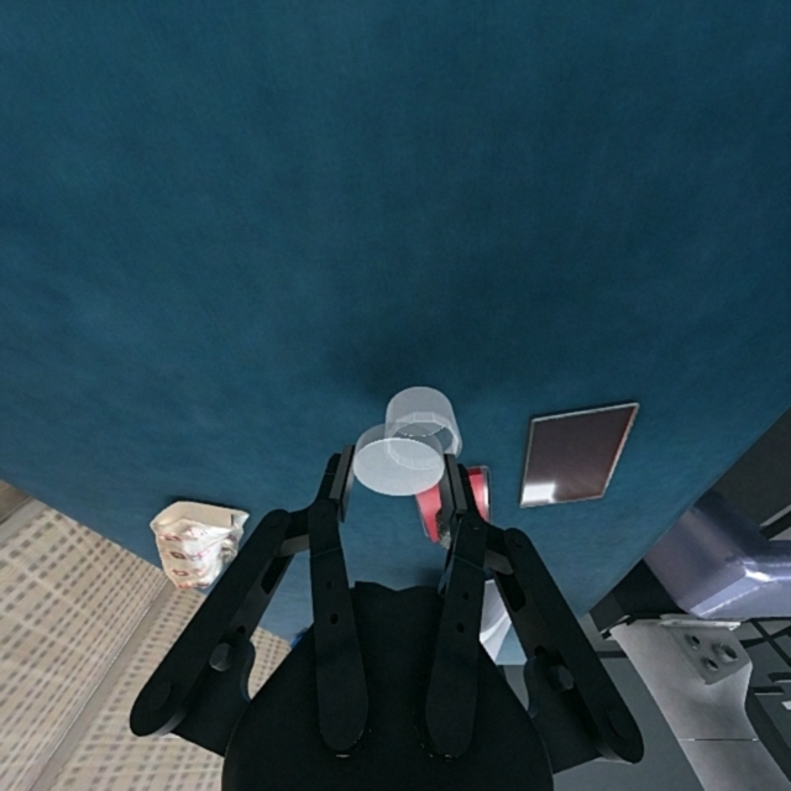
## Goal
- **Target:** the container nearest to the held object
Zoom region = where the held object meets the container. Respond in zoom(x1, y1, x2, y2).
zoom(310, 330, 490, 510)
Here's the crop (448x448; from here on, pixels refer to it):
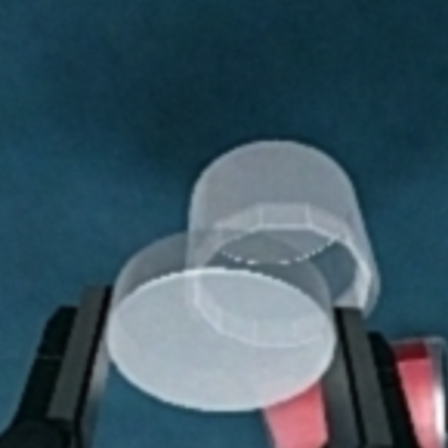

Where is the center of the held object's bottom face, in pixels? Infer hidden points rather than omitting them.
(221, 307)

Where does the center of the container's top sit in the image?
(281, 290)

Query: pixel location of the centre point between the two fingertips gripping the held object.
(219, 329)

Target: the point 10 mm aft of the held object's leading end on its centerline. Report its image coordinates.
(220, 340)

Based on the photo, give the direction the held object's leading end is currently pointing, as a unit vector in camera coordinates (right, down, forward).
[0.04, -0.59, 0.81]

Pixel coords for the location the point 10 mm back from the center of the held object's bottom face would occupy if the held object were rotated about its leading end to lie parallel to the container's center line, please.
(221, 340)

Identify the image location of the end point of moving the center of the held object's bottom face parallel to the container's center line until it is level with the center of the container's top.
(221, 280)

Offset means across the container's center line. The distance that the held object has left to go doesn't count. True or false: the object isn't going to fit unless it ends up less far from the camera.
False

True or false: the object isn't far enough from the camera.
True

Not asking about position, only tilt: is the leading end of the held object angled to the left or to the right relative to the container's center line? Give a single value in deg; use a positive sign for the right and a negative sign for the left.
1

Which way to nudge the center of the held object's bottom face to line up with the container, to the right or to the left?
right

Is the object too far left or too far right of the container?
left

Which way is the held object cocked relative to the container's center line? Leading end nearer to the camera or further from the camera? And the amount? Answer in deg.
nearer, 1°
